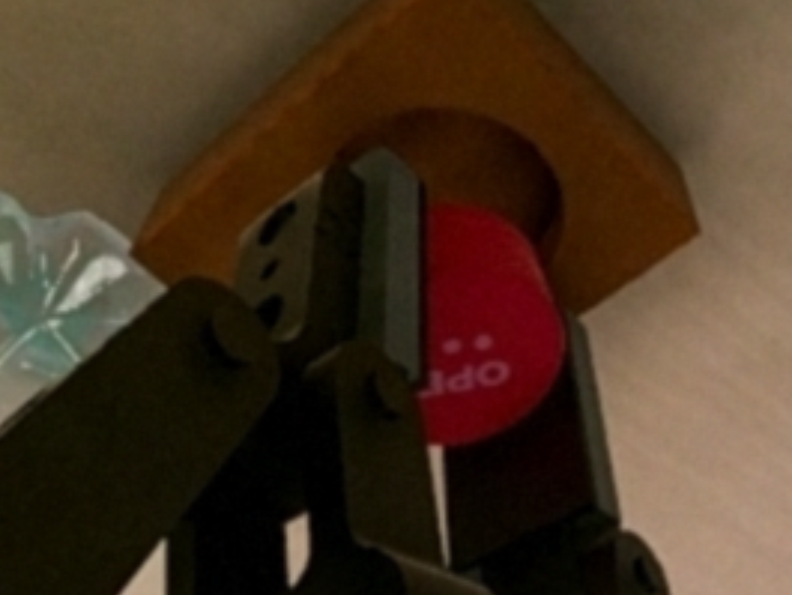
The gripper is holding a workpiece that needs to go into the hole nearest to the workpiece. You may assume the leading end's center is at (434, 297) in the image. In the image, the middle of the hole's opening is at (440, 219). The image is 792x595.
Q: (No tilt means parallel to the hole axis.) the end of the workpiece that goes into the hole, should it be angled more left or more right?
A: right
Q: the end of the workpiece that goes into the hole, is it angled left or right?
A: left
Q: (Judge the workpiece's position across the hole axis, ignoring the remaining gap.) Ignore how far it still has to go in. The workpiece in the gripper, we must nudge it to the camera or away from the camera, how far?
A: To the camera, 5 mm.
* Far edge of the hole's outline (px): (432, 317)
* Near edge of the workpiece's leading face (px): (441, 203)
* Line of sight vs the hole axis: 32°
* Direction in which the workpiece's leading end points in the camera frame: [-0.19, -0.51, 0.84]
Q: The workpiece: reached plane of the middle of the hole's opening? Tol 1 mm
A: No
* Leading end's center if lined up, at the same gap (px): (436, 265)
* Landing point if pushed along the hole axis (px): (438, 250)
